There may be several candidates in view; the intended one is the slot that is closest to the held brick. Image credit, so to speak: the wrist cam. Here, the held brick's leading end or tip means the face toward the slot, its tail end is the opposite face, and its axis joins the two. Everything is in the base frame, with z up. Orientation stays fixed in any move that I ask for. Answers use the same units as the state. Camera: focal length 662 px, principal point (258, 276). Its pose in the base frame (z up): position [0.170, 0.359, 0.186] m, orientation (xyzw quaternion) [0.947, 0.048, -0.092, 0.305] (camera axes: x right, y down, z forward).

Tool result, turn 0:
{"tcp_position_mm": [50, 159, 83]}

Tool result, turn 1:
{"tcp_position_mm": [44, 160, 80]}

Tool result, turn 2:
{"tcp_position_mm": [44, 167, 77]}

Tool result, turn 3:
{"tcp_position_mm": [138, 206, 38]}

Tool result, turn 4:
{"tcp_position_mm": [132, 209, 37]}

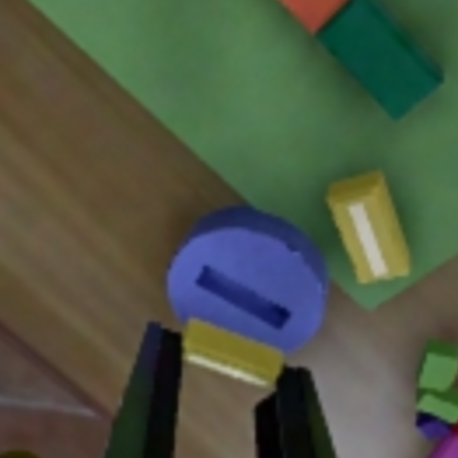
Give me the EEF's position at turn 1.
[44, 160, 80]
